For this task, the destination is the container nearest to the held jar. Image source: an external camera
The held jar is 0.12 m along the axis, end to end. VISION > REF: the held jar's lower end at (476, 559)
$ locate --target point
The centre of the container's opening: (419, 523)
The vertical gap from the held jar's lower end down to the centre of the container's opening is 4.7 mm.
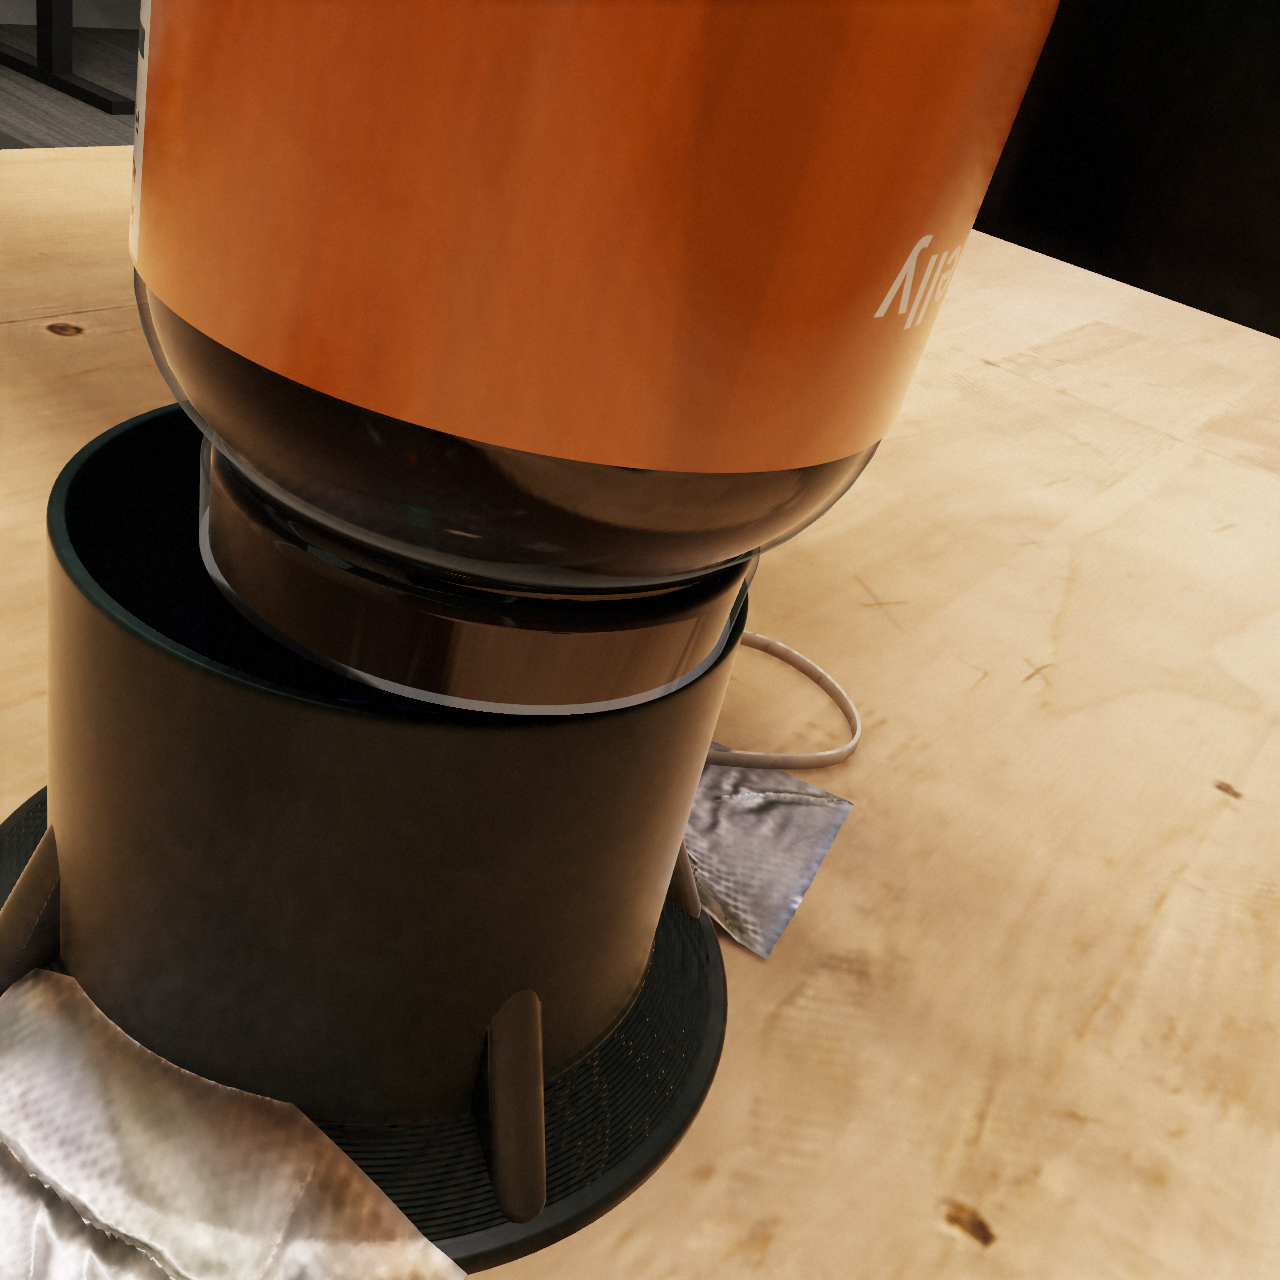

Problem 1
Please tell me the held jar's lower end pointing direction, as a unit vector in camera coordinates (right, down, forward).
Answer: [-0.23, 0.84, 0.50]

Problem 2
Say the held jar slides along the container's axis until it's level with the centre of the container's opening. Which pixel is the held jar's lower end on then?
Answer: (469, 597)

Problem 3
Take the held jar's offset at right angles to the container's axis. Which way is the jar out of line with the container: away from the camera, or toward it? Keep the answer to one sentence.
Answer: It is out of line toward the camera.

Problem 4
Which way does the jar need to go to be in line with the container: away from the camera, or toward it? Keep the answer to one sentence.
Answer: It needs to go away from the camera.

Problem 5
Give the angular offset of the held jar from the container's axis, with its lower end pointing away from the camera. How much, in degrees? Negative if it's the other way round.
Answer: 0

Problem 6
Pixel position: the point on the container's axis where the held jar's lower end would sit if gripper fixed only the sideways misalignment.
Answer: (424, 487)

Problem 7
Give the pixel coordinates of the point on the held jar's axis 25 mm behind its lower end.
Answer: (520, 336)

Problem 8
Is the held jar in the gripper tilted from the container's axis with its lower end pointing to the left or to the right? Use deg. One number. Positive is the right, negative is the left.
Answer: -1

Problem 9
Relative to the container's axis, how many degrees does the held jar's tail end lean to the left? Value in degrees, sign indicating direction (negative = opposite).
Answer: -1

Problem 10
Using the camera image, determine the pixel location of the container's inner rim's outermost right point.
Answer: (734, 576)
